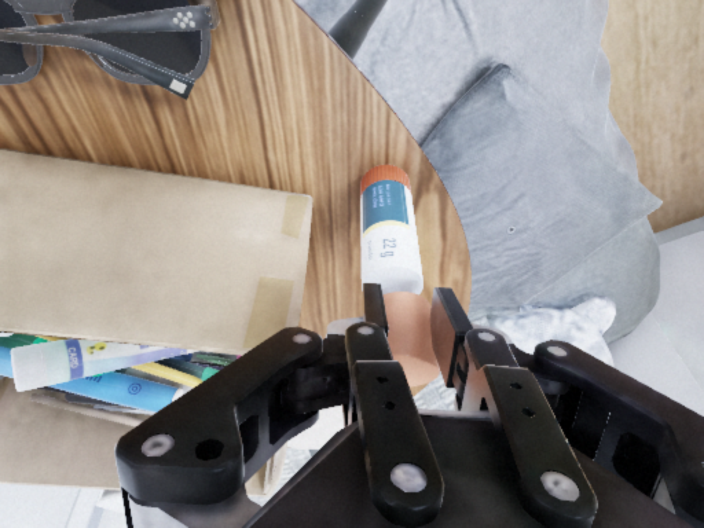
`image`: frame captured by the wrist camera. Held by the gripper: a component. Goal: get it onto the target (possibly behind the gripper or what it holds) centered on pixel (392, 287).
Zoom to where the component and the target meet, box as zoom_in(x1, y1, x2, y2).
zoom_in(320, 230, 460, 370)
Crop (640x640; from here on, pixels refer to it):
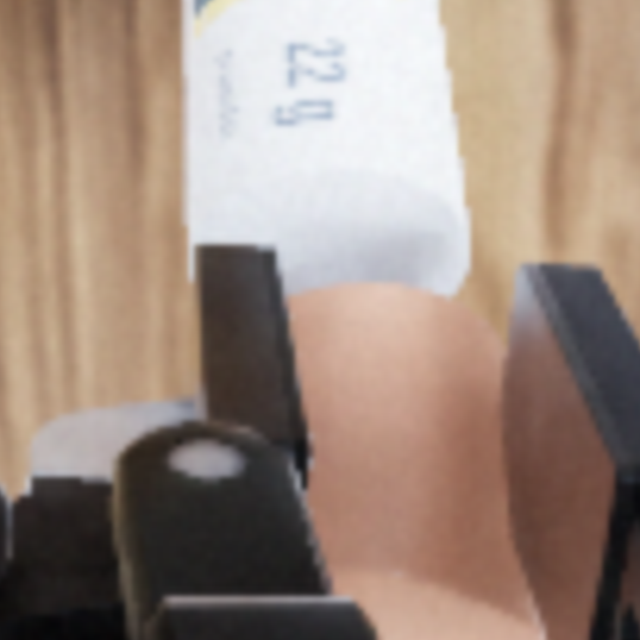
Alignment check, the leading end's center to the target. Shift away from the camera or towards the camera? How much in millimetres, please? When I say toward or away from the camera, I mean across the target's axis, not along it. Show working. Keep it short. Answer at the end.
Leading end at (359, 372), target at (328, 261)
Gap along the axis ≈ 8.4 mm
Pushed straight on, it lands at (354, 303)
Its miss has a component of 43.2 px away from the camera
Scale that way ≈ 6.58 px/mm
Offset = 43.2 / 6.58 = 6.6 mm
Answer: 6.6 mm towards
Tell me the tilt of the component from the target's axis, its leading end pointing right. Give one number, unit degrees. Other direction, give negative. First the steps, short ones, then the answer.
Leading end at (359, 372)
20 mm back along its center line: (372, 557)
If it were straight, that would be at (374, 557)
The difference has a component of 2.7 px left
At about 11.47 px/mm, that's 2.7 / 11.47 = 0.2 mm
Its rear end leans asin(0.2 / 20) = 1° that way, so its leading end points right
Answer: +1
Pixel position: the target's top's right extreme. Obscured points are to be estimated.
(472, 251)
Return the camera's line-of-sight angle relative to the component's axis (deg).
54
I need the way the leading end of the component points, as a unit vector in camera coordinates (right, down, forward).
[0.02, -0.74, 0.68]
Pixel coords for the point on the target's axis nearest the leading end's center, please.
(333, 331)
